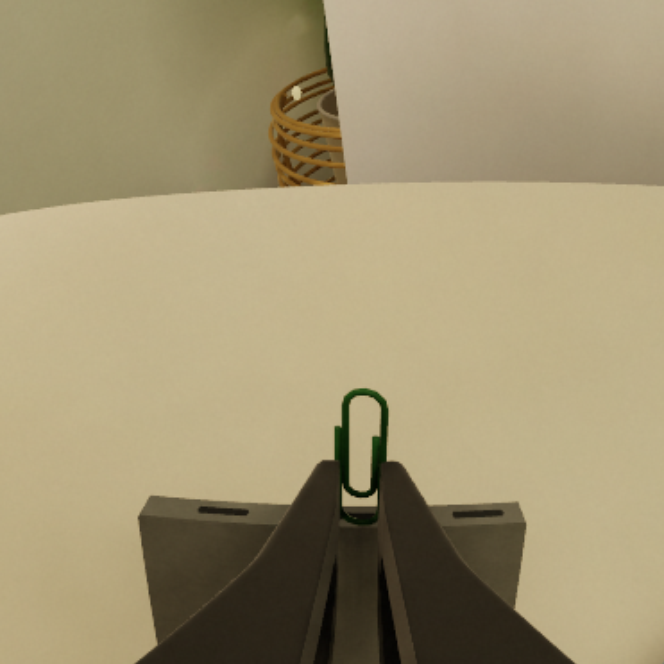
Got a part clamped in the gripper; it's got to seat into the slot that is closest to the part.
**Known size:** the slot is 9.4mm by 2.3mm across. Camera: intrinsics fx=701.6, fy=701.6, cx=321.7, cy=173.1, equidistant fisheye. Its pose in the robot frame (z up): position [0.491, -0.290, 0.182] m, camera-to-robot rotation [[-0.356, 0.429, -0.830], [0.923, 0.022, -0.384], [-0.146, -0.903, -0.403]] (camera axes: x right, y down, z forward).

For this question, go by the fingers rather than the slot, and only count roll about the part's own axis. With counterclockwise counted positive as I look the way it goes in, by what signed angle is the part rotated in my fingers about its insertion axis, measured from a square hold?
-11°

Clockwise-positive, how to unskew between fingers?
-11°

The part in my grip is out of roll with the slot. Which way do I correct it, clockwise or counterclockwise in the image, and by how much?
Counterclockwise, by 11°.

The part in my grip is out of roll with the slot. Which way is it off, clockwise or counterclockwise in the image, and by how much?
Clockwise, by 11°.

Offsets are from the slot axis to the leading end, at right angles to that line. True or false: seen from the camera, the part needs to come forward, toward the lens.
False

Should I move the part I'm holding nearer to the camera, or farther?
I should move it farther.

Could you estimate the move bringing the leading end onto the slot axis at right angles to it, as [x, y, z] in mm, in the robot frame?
[-5.3, -3.7, -2.0]

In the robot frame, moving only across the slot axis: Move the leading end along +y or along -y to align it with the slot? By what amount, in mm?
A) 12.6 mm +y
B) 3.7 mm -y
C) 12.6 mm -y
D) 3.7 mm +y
B

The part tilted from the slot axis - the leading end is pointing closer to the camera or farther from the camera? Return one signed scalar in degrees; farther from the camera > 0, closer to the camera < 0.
15

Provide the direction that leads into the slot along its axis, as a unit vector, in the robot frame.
[0.36, 0.00, -0.93]

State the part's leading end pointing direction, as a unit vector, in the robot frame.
[0.12, -0.09, -0.99]

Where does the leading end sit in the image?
(359, 524)

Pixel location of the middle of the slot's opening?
(350, 516)

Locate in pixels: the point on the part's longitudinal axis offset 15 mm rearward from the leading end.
(360, 460)

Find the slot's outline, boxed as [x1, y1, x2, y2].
[323, 512, 376, 519]

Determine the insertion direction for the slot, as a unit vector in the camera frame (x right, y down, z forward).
[0.01, 1.00, 0.08]

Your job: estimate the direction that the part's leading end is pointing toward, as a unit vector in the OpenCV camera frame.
[0.02, 0.94, 0.33]

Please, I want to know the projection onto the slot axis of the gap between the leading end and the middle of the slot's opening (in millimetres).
2.4

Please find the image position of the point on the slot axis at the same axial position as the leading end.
(350, 504)

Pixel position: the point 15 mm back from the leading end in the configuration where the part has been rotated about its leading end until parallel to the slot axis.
(359, 446)

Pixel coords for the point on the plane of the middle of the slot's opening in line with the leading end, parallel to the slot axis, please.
(358, 536)
